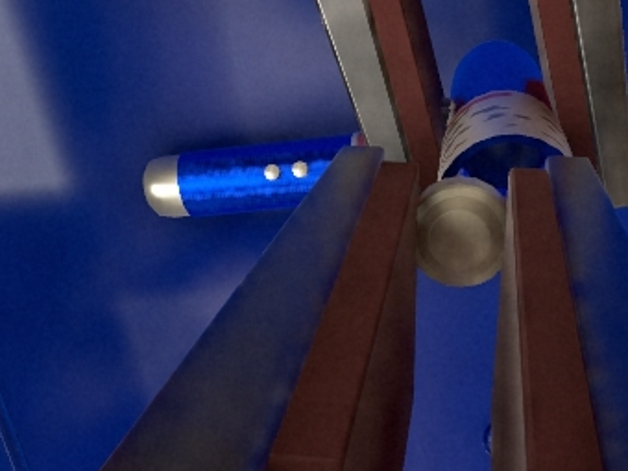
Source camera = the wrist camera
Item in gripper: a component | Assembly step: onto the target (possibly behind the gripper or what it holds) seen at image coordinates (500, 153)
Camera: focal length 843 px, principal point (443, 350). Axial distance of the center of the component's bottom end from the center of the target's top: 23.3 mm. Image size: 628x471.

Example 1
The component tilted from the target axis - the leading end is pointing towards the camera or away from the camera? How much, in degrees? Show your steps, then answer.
Leading end at (461, 226)
10 mm back along its center line: (457, 267)
If it were straight, that would be at (458, 274)
The difference has a component of 7.3 px towards the camera
At about 12.17 px/mm, that's 7.3 / 12.17 = 0.6 mm
Its tail end leans asin(0.6 / 10) = 3° that way, so its leading end points away from the camera
Answer: 3° away
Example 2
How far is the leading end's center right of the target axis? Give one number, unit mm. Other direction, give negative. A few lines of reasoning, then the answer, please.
Leading end at (461, 226), target at (500, 153)
Gap along the axis ≈ 23.3 mm
Pushed straight on, it lands at (466, 149)
Its miss has a component of 34.8 px left
Scale that way ≈ 9.12 px/mm
Offset = 34.8 / 9.12 = 3.8 mm
Answer: -3.8
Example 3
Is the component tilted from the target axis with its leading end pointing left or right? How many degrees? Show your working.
Leading end at (461, 226)
10 mm back along its center line: (457, 267)
If it were straight, that would be at (458, 274)
The difference has a component of 0.5 px left
At about 13.27 px/mm, that's 0.5 / 13.27 = 0.0 mm
Its tail end leans asin(0.0 / 10) = 0° that way
Answer: 0°
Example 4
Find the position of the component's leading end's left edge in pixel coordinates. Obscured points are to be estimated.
(408, 226)
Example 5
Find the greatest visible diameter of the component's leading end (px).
105
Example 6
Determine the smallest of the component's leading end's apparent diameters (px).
100
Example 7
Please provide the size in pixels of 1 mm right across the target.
9.1
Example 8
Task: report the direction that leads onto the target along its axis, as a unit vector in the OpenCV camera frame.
[0.04, -0.49, 0.87]
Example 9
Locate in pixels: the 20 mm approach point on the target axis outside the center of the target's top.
(504, 217)
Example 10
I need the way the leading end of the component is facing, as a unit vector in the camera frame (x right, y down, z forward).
[0.05, -0.44, 0.90]
